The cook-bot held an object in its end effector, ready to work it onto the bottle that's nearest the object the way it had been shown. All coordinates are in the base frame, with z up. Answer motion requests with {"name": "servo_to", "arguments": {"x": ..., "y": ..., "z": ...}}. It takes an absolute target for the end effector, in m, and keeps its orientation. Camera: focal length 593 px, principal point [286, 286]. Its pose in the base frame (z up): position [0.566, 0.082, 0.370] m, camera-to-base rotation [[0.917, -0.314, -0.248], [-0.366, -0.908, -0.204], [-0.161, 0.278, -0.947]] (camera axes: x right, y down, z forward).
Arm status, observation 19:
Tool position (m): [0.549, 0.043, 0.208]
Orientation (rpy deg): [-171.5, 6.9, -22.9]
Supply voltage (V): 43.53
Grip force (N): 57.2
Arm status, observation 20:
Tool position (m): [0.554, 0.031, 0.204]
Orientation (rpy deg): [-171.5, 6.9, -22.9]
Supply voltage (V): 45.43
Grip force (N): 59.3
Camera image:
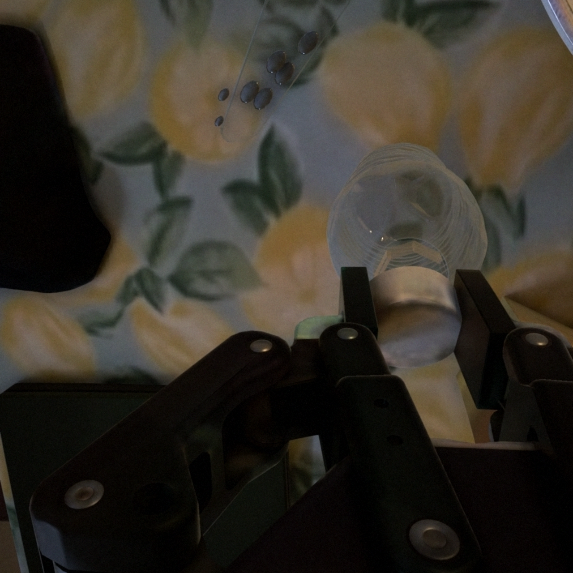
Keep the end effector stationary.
{"name": "servo_to", "arguments": {"x": 0.554, "y": 0.031, "z": 0.204}}

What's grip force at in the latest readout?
59.3 N

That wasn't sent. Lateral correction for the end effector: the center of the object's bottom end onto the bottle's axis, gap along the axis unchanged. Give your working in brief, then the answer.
Now at [0.554, 0.031, 0.204]
Move by [0.002, 0.001, 0.000]
x: 0.554 + 0.002 = 0.556
y: 0.031 + 0.001 = 0.032
z: 0.204 + 0.000 = 0.204
Answer: {"name": "servo_to", "arguments": {"x": 0.556, "y": 0.032, "z": 0.204}}
